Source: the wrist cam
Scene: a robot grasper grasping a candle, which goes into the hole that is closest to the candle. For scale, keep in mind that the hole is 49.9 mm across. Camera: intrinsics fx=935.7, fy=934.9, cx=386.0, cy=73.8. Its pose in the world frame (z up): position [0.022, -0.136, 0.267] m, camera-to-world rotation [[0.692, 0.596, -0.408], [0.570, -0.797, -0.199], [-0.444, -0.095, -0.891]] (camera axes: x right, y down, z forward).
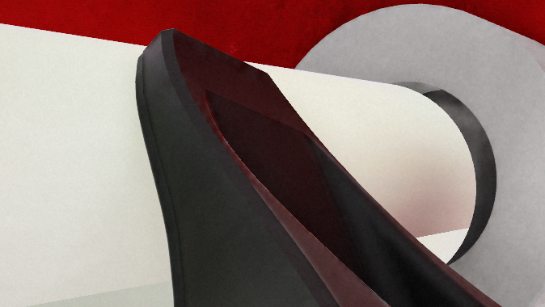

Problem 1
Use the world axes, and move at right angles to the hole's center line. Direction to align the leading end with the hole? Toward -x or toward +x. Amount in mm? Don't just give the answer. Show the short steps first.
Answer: Move toward the bottom of the picture ≈ -1.9 mm, along [0.65, -0.76, 0.00]
Move further from the camera ≈ 2.4 mm, along [-0.76, -0.65, 0.00]
x: -1.9 × 0.65 + 2.4 × -0.76 = -3.1 mm
Answer: 3.1 mm -x
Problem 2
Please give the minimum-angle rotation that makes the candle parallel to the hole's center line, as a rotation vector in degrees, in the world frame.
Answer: [-1, -1, 0]
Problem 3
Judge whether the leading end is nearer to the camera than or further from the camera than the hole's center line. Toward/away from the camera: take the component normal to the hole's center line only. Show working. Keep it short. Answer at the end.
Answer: Leading end at [382, 185], hole at [404, 177]
Gap along the axis ≈ 17.7 mm
Pushed straight in, it lands at [413, 184]
Its miss has a component of 8.6 px nearer to the camera
Scale that way ≈ 3.54 px/mm
Offset = 8.6 / 3.54 = 2.4 mm
Answer: nearer
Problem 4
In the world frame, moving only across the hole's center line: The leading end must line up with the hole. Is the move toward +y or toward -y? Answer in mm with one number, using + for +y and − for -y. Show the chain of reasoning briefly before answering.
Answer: Move toward the bottom of the picture ≈ -1.9 mm, along [0.65, -0.76, 0.00]
Move further from the camera ≈ 2.4 mm, along [-0.76, -0.65, 0.00]
y: -1.9 × -0.76 + 2.4 × -0.65 = -0.1 mm
Answer: -0.1
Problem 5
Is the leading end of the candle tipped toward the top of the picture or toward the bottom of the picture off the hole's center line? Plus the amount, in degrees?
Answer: 1° up
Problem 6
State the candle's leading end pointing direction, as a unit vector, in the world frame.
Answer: [-0.01, 0.01, -1.00]
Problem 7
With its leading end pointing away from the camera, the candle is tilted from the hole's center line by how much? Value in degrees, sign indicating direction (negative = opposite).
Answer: 0
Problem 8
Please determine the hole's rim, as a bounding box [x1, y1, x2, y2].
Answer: [321, 81, 496, 274]
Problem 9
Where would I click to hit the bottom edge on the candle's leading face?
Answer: [384, 289]
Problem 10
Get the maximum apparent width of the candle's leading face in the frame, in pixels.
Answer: 203
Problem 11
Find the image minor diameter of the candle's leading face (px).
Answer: 181
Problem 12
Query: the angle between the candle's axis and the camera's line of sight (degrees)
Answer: 27
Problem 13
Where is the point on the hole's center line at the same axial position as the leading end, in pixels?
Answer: [373, 177]
